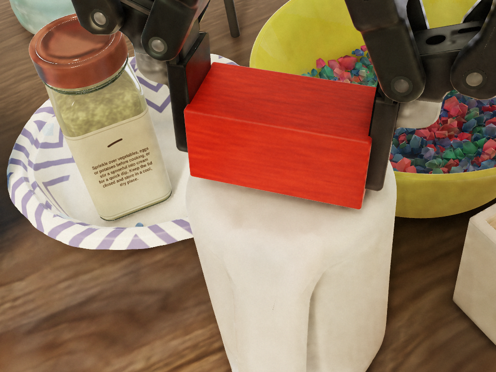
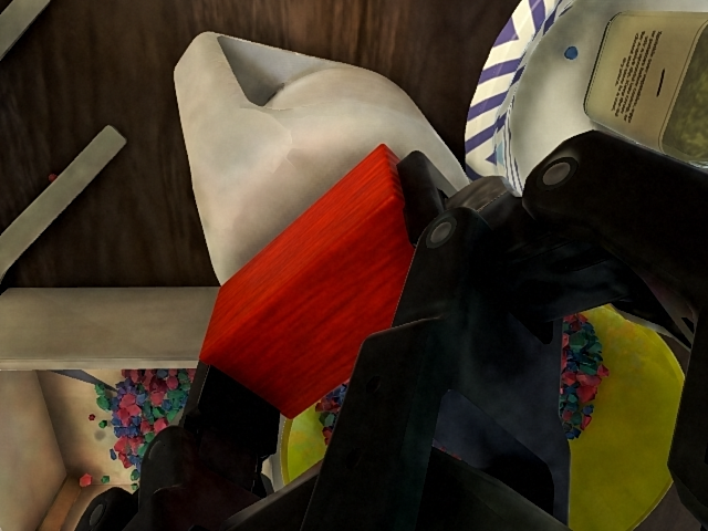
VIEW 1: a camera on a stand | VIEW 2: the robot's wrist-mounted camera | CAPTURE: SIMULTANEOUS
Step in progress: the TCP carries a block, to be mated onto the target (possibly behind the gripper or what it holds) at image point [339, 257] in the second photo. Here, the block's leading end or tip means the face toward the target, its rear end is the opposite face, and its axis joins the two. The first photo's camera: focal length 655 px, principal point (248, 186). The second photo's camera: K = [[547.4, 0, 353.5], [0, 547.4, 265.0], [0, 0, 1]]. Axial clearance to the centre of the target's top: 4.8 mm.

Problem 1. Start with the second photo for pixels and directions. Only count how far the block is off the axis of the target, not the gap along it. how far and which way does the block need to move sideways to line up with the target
1.1 mm right
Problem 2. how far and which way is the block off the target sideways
1.1 mm left
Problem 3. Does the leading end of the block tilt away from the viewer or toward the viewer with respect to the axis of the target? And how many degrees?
7° toward
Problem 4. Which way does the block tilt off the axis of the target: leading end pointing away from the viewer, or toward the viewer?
Toward
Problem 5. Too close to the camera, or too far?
Too close.
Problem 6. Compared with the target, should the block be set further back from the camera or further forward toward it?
Further back
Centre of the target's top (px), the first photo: (289, 169)
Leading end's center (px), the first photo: (283, 165)
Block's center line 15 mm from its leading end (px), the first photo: (284, 132)
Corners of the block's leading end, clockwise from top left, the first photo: (216, 125), (374, 154), (360, 211), (189, 176)
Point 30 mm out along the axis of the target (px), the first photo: (283, 106)
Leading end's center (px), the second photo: (335, 254)
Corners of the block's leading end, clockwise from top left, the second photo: (218, 287), (383, 140), (458, 220), (296, 345)
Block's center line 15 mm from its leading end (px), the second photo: (335, 286)
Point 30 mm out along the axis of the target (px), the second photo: (339, 313)
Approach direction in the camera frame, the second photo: [-0.03, -0.43, 0.90]
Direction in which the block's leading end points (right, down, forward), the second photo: [-0.03, -0.53, 0.84]
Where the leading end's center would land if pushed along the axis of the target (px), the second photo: (335, 247)
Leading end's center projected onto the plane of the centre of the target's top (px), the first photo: (284, 174)
